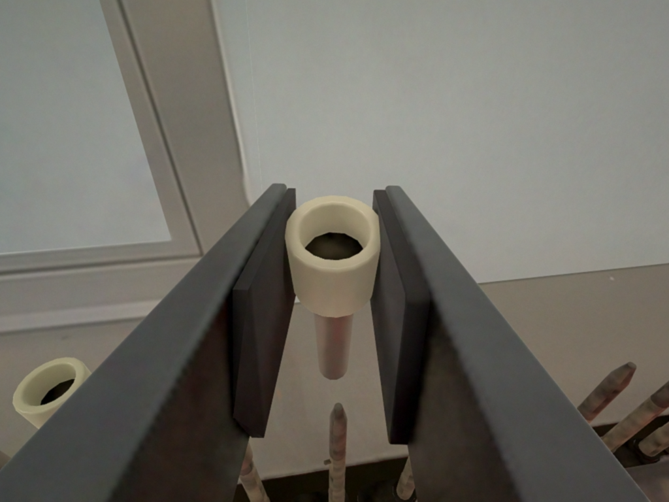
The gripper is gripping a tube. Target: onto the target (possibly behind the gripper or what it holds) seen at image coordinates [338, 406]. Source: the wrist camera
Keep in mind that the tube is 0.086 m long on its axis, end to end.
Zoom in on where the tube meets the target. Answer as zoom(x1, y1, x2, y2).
zoom(260, 310, 390, 440)
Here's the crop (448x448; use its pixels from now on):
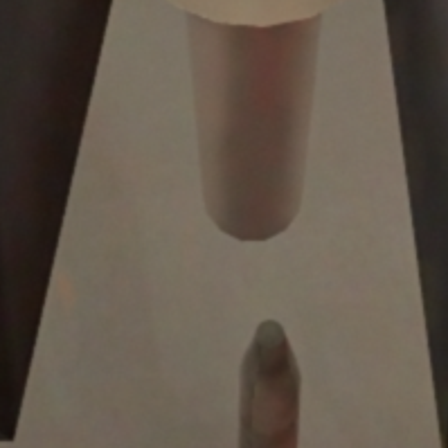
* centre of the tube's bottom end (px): [252, 190]
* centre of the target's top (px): [269, 334]
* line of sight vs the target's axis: 26°
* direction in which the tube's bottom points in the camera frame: [-0.01, 0.60, 0.80]
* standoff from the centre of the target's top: 31 mm
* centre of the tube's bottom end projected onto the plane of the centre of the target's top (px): [252, 318]
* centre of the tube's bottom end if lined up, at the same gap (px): [272, 206]

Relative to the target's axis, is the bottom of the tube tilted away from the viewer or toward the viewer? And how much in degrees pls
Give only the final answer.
away, 14°

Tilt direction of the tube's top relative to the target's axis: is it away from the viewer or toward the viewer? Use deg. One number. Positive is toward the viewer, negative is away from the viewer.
14

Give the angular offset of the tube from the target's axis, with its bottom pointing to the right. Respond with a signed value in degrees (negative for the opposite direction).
0

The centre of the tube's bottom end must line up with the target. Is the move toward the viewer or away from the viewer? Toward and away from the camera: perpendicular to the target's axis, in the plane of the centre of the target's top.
toward

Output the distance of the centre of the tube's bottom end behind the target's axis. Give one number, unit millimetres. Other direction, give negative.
2

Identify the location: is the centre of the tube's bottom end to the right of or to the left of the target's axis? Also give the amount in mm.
left, 2 mm

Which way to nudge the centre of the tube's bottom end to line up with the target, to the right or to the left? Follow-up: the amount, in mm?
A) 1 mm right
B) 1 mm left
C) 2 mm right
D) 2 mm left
C
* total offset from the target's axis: 3 mm
